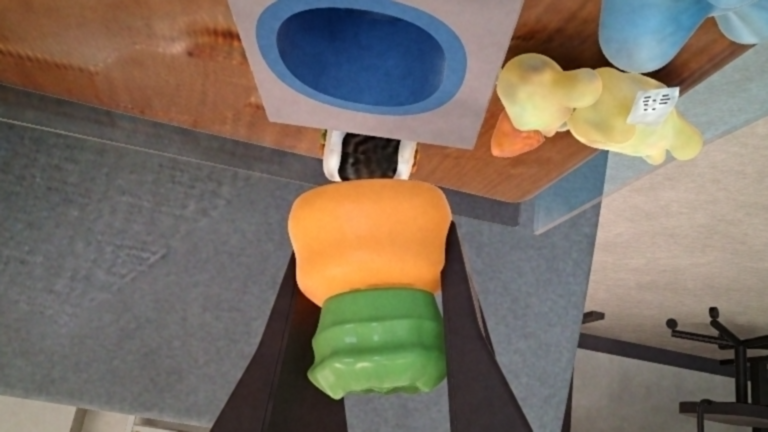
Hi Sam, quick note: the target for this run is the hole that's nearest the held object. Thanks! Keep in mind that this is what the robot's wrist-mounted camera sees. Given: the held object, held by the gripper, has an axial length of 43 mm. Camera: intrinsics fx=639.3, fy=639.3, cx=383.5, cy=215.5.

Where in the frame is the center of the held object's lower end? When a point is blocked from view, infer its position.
(369, 205)
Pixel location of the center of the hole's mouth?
(362, 62)
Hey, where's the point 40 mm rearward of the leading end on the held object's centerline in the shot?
(380, 381)
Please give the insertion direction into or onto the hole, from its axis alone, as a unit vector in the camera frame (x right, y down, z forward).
[0.15, -0.94, 0.32]
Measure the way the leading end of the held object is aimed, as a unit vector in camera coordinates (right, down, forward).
[-0.06, -0.95, 0.31]
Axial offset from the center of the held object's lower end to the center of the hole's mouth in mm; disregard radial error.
29 mm
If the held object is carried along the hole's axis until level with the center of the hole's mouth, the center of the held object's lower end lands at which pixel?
(387, 97)
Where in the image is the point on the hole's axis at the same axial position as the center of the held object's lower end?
(340, 178)
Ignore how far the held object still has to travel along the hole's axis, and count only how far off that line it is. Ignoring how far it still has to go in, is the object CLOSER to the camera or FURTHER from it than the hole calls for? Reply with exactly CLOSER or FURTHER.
FURTHER
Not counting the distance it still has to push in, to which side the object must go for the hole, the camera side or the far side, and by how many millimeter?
To the camera side, 14 mm.
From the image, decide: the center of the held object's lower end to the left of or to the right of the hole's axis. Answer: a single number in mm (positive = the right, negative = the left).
7
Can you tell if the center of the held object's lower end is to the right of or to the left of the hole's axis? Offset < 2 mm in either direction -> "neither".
right
